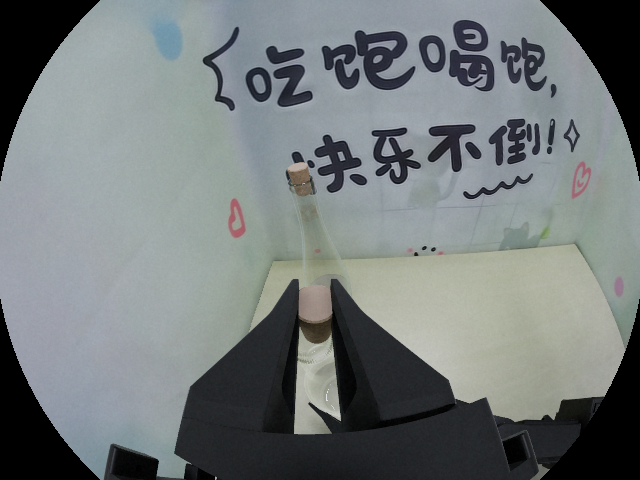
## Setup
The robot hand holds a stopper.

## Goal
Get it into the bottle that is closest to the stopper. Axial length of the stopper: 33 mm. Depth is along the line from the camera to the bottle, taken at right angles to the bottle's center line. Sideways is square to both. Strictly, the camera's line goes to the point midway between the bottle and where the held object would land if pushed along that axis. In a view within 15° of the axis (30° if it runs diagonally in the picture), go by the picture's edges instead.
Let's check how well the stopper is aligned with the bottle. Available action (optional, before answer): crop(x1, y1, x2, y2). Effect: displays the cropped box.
crop(260, 270, 370, 380)
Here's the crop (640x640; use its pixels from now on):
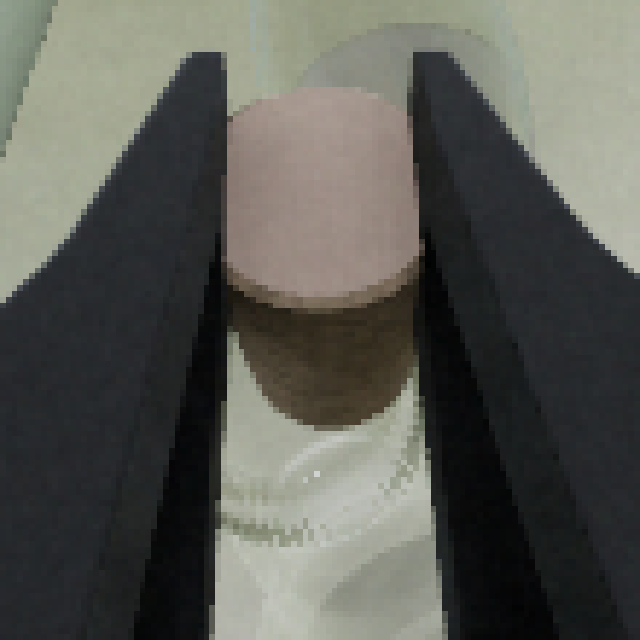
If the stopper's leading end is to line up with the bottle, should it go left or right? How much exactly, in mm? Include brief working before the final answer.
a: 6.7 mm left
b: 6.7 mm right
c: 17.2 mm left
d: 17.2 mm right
Lower end at (332, 359), bottle at (269, 376)
Gap along the axis ≈ 2.6 mm
Pushed straight in, it lands at (336, 369)
Its miss has a component of 63.0 px right
Scale that way ≈ 9.39 px/mm
Offset = 63.0 / 9.39 = 6.7 mm
Answer: a
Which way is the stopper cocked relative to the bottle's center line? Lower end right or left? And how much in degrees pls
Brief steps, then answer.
Lower end at (332, 359)
30 mm back along its center line: (321, 208)
If it were straight, that would be at (265, 216)
The difference has a component of 53.1 px right
At about 11.66 px/mm, that's 53.1 / 11.66 = 4.6 mm
Its rear end leans asin(4.6 / 30) = 9° that way, so its lower end points left
Answer: left, 9 deg
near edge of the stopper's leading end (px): (367, 425)
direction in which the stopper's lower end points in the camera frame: [0.02, 0.76, 0.65]
